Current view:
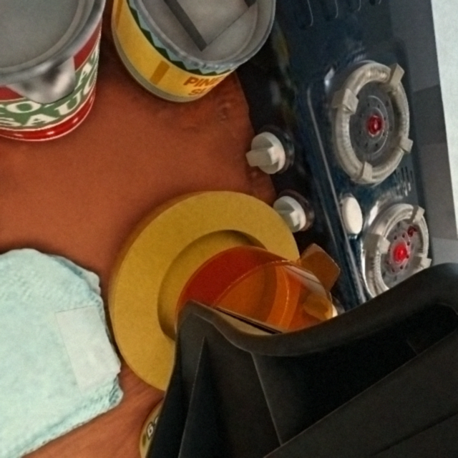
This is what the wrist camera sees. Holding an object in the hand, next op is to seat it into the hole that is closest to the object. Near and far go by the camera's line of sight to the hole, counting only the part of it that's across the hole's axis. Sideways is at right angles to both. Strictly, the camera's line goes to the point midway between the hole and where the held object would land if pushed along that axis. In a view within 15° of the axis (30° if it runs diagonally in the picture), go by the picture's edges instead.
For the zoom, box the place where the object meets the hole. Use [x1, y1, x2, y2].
[90, 170, 330, 410]
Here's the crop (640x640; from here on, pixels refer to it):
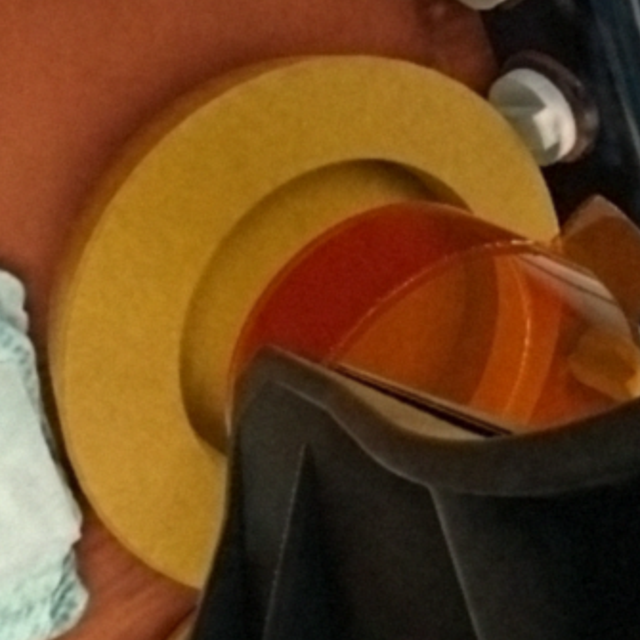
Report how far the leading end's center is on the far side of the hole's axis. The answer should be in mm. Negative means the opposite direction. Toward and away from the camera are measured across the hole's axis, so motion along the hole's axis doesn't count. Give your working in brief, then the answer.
Leading end at (393, 366), hole at (357, 334)
Gap along the axis ≈ 9.1 mm
Pushed straight in, it lands at (375, 352)
Its miss has a component of 25.6 px farther from the camera
Scale that way ≈ 3.28 px/mm
Offset = 25.6 / 3.28 = 7.8 mm
=> +7.8
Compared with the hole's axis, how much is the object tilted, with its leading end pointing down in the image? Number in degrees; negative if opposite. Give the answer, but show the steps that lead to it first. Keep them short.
Leading end at (393, 366)
10 mm back along its center line: (414, 387)
If it were straight, that would be at (415, 383)
The difference has a component of 3.5 px down in the image
At about 4.47 px/mm, that's 3.5 / 4.47 = 0.8 mm
Its rear end leans asin(0.8 / 10) = 5° that way, so its leading end points up in the image
=> -5
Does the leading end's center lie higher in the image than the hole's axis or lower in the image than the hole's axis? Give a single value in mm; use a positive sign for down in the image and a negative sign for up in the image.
+0.9
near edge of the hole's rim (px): (226, 233)
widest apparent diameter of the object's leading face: 353 px
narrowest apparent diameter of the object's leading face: 270 px
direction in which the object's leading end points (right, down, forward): [-0.45, -0.21, 0.87]
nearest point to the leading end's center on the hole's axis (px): (374, 347)
